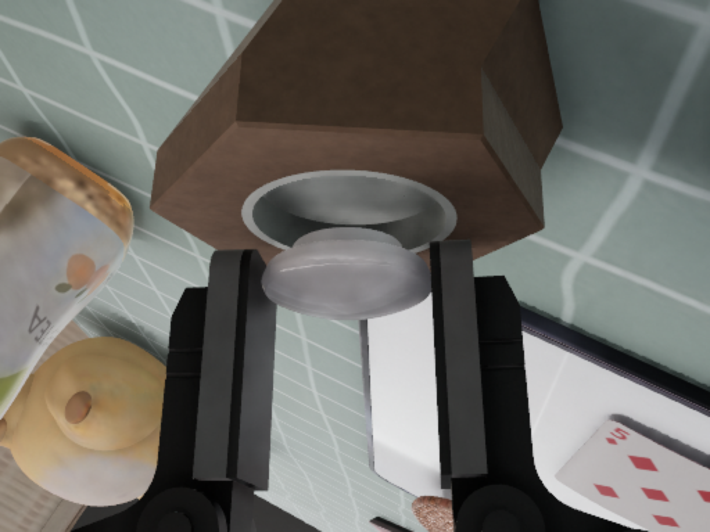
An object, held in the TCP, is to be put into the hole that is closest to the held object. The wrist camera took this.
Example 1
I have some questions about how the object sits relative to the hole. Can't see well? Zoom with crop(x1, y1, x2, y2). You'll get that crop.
crop(150, 70, 490, 410)
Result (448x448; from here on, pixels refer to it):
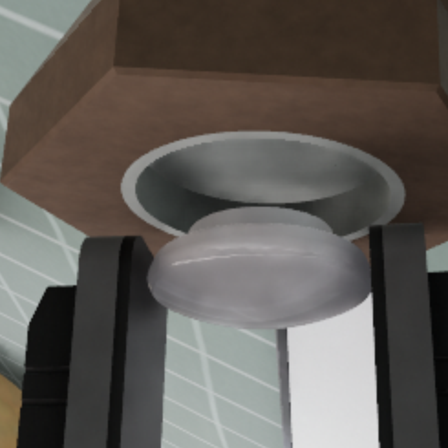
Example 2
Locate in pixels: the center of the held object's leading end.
(260,236)
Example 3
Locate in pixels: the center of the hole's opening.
(263,198)
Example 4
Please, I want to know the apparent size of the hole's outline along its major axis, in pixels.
254 px
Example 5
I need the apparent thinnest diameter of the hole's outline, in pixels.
108 px
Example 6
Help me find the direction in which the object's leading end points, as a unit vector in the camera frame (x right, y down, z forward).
[0.00, -0.93, 0.37]
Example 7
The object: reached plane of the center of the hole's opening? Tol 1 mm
No
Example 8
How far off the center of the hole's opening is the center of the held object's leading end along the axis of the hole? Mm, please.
4.6 mm
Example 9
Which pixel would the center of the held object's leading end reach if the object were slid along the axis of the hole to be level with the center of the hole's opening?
(261,204)
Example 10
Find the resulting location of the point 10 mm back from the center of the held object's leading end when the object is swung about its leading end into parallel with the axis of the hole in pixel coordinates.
(258,307)
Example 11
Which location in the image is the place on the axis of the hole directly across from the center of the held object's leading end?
(262,230)
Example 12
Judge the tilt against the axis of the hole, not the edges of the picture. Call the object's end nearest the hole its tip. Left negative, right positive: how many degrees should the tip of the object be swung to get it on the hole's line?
2°
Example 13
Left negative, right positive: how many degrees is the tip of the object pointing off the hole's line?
-2°
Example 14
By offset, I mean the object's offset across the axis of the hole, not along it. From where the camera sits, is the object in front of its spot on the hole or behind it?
behind
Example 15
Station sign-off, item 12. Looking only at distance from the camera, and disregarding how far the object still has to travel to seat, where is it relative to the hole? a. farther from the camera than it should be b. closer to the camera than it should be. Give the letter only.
a
